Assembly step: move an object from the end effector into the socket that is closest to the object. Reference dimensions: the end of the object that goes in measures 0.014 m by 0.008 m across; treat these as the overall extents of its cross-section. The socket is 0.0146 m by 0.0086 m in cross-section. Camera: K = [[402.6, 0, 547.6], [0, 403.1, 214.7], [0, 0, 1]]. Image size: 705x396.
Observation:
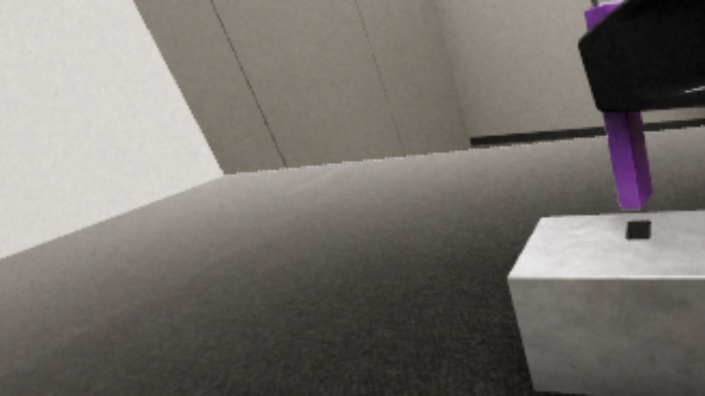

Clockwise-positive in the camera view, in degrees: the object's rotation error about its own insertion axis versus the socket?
15°

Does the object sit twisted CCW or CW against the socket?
It sits twisted 15° CW.

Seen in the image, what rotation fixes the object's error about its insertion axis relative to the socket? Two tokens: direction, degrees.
anticlockwise 15

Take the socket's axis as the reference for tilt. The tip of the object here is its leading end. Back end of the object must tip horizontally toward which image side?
Right
